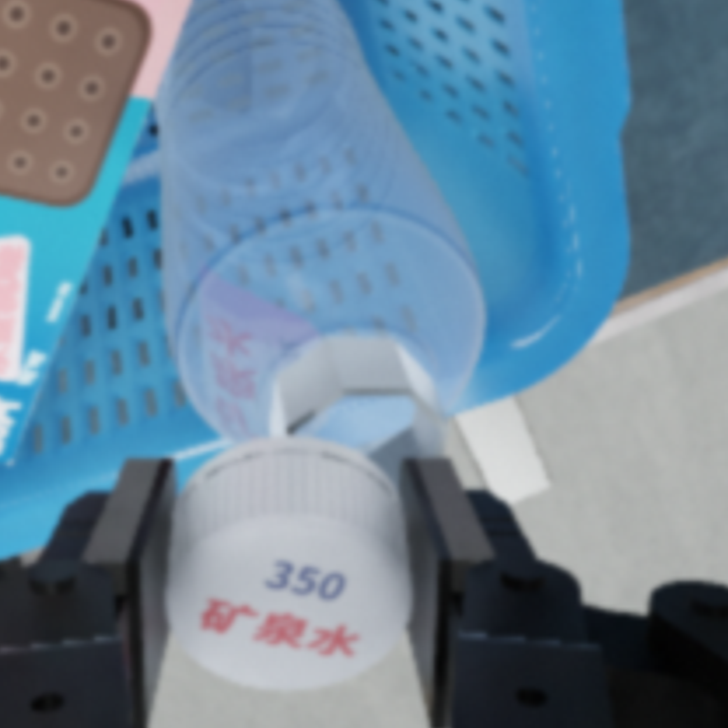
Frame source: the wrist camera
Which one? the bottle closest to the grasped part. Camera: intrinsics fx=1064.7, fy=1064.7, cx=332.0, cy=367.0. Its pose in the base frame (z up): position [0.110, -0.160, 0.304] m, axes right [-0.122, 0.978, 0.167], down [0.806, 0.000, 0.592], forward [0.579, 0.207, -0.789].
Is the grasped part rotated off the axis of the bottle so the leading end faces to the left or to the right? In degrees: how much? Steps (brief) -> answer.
Leading end at (288, 524)
10 mm back along its center line: (289, 575)
If it were straight, that would be at (298, 576)
The difference has a component of 8.6 px to the left
At about 7.39 px/mm, that's 8.6 / 7.39 = 1.2 mm
Its back end leans asin(1.2 / 10) = 7° that way, so its leading end points to the right
Answer: Right, 7°

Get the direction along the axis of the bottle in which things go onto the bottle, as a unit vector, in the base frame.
[0.00, 0.00, -1.00]

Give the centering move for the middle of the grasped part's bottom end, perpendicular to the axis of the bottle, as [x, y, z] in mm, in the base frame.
[-1.6, 13.6, 0.0]

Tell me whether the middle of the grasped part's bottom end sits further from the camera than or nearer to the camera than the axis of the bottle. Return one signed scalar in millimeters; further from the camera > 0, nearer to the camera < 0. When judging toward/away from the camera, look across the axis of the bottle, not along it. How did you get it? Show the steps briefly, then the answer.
Leading end at (288, 524), bottle at (365, 454)
Gap along the axis ≈ 13.1 mm
Pushed straight on, it lands at (277, 463)
Its miss has a component of 11.6 px nearer to the camera
Scale that way ≈ 4.81 px/mm
Offset = 11.6 / 4.81 = 2.4 mm
Answer: -2.4

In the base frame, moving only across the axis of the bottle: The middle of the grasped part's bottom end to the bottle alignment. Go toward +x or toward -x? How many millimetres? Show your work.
Move to the right ≈ 13.5 mm, along [-0.29, 0.96, 0.00]
Move further from the camera ≈ 2.4 mm, along [0.96, 0.29, 0.00]
x: 13.5 × -0.29 + 2.4 × 0.96 = -1.6 mm
Answer: -x, 1.6 mm
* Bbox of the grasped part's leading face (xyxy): [172, 434, 403, 604]
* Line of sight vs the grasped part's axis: 43°
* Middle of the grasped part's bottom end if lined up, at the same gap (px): (382, 513)
